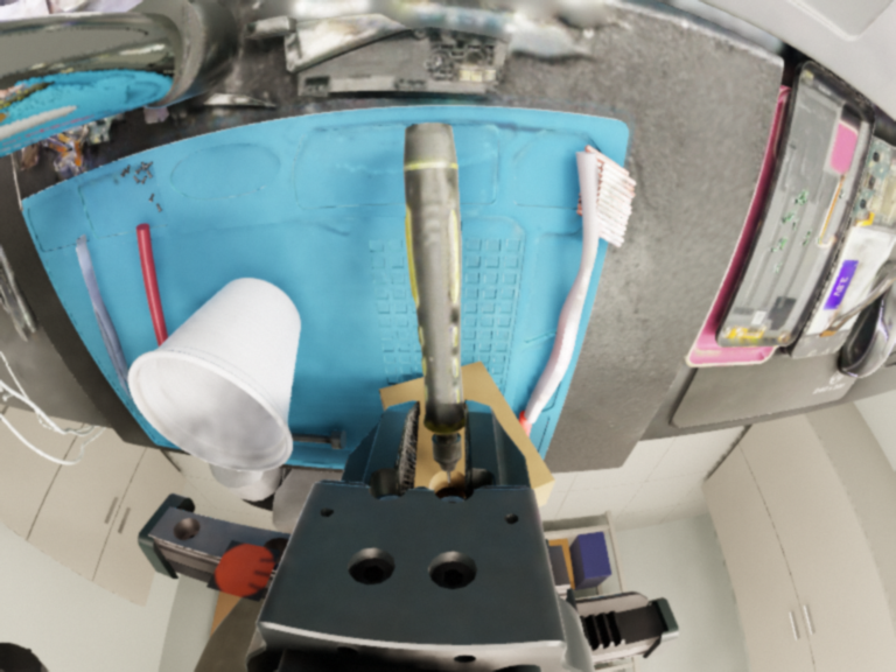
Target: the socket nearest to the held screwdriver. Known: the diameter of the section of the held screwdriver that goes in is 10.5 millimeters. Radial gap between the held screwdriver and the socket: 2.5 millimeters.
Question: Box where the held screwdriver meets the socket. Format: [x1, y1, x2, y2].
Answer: [390, 380, 550, 540]
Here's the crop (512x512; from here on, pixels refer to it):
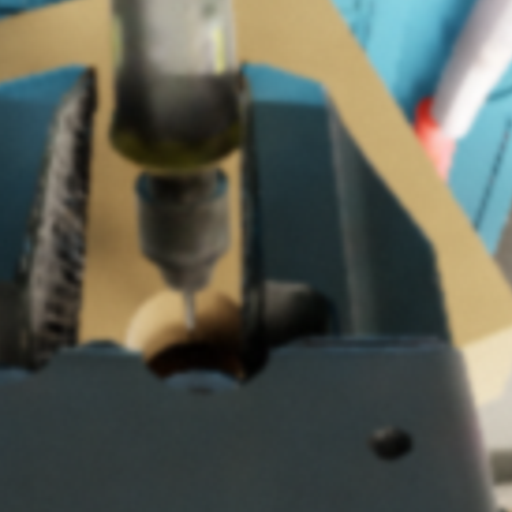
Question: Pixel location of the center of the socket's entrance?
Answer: (190, 340)
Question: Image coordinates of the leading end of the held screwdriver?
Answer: (191, 327)
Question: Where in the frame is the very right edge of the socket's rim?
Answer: (254, 336)
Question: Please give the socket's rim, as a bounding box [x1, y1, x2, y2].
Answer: [126, 286, 254, 396]
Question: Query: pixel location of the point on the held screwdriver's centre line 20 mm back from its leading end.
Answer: (182, 190)
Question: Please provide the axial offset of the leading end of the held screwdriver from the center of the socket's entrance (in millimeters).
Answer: 3.6 mm
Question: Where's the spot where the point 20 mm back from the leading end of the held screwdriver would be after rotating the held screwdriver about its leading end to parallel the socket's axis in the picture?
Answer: (186, 240)
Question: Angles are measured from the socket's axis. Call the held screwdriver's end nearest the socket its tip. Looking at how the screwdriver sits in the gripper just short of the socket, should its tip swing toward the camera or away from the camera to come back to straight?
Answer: Its tip should swing 22° away from the camera.
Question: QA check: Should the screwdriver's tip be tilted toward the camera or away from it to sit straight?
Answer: The tip should be tilted 22° away from the camera.
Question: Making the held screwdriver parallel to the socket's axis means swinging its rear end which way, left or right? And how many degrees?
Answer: right, 1°
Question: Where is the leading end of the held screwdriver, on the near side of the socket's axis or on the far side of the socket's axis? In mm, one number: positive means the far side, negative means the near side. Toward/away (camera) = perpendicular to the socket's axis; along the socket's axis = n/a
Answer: -0.2
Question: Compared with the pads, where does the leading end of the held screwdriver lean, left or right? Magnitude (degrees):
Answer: right, 3°
